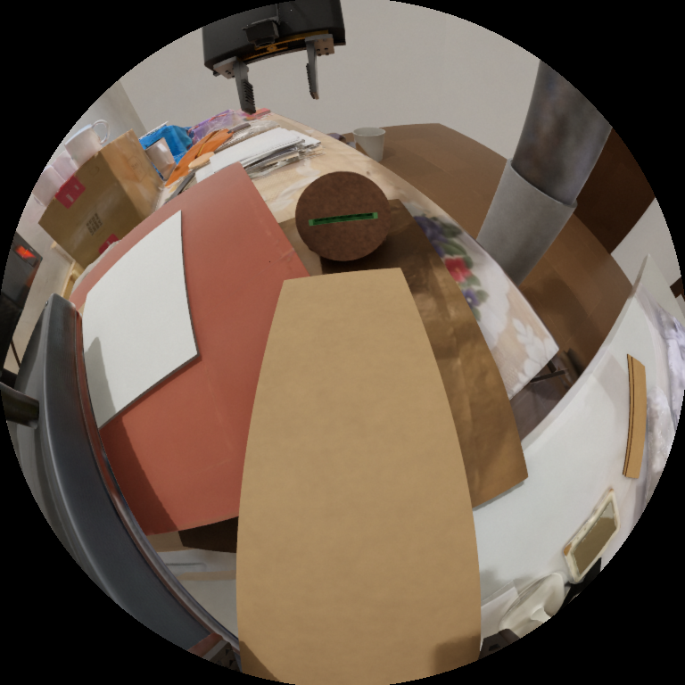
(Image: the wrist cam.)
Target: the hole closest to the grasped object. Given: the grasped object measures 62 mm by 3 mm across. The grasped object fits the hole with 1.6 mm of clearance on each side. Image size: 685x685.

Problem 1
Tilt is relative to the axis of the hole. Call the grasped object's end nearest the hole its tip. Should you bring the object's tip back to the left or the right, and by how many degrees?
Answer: The right, 2°
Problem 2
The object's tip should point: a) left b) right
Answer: b
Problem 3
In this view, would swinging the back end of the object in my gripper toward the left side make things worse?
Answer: No
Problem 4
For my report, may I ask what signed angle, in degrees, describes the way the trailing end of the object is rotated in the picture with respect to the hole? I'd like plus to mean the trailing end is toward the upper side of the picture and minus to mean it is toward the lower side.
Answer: -4°
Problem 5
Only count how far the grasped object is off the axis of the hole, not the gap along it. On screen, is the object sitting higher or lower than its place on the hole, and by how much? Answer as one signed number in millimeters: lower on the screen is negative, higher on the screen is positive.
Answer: +4.8 mm
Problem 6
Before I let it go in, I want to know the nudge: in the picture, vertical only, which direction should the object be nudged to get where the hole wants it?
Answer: Down
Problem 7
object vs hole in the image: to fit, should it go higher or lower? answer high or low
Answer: low
